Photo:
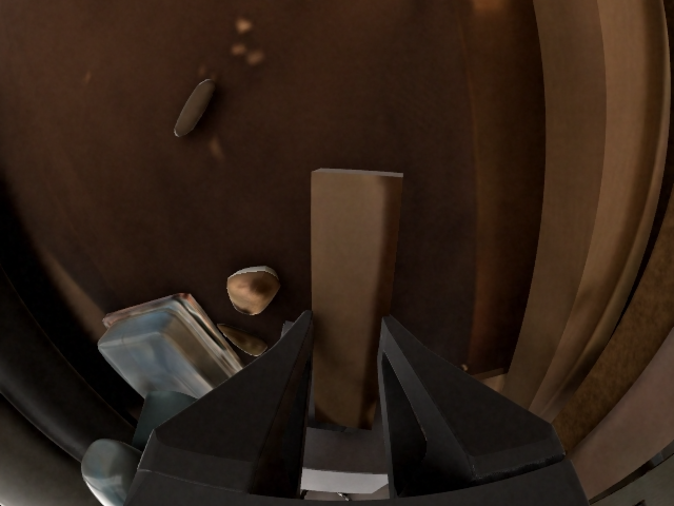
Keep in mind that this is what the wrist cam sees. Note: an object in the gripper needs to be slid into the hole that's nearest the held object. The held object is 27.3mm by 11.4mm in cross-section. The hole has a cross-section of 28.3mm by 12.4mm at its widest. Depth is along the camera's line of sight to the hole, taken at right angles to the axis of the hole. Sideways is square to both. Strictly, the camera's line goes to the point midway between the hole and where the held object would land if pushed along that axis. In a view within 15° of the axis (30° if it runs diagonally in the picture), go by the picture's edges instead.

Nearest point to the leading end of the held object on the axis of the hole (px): [334, 414]

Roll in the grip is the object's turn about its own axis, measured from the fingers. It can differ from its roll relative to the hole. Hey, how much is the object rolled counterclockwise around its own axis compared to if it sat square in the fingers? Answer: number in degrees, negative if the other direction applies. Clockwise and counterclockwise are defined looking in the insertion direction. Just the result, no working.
-12
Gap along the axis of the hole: 6 mm

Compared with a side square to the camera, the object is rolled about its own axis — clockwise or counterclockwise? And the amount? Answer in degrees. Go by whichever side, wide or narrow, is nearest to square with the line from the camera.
Clockwise, 8°
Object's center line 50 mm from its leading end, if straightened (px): [384, 355]
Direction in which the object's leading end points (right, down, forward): [-0.02, 0.93, 0.37]
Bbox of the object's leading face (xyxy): [314, 403, 374, 430]
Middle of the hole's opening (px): [331, 419]
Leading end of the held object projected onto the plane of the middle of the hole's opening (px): [341, 422]
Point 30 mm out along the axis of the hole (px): [349, 389]

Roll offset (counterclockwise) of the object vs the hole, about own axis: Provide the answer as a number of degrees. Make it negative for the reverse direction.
-14

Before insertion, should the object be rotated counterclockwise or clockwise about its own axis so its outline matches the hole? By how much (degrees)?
Counterclockwise, 14°
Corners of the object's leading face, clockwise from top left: [320, 403], [374, 412], [371, 430], [314, 420]

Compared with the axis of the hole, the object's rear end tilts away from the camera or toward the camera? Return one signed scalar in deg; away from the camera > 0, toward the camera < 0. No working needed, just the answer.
+2

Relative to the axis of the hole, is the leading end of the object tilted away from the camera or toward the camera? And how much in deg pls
Toward, 2°
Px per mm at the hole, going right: 2.0
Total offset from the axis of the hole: 6 mm
